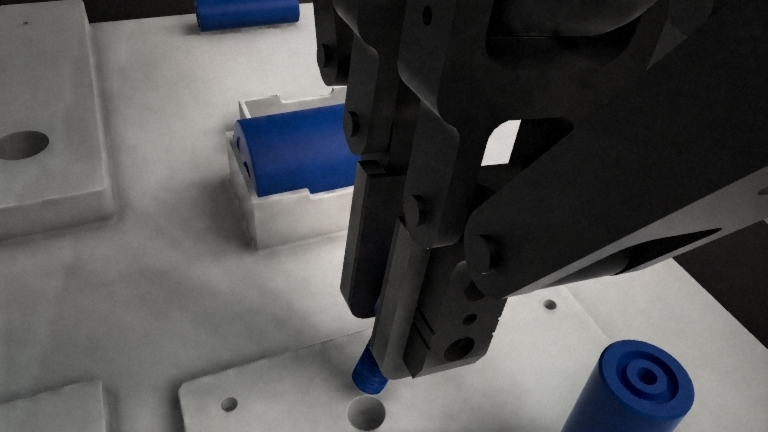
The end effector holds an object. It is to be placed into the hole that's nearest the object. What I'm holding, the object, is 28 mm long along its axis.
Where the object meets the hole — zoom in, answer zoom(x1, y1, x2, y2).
zoom(300, 322, 410, 432)
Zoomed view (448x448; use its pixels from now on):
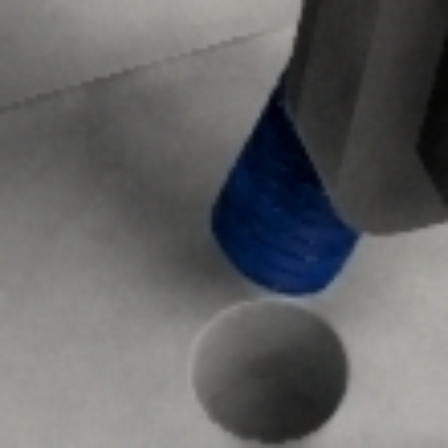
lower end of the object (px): (274, 242)
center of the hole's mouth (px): (269, 368)
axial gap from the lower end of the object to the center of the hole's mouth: 5.5 mm
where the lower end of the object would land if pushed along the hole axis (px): (269, 295)
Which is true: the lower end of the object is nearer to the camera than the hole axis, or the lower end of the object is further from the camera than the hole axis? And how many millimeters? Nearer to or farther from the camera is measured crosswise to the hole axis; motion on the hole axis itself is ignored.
further, 4.7 mm
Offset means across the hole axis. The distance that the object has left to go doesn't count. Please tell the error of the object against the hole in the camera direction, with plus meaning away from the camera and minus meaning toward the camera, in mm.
+4.7 mm
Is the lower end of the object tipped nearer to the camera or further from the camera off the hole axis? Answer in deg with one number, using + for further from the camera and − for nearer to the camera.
-12
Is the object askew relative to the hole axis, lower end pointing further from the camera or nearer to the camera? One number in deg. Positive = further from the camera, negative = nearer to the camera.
-12
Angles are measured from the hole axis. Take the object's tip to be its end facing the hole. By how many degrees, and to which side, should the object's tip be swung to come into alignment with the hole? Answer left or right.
18 degrees, right
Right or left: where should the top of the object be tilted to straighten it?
left
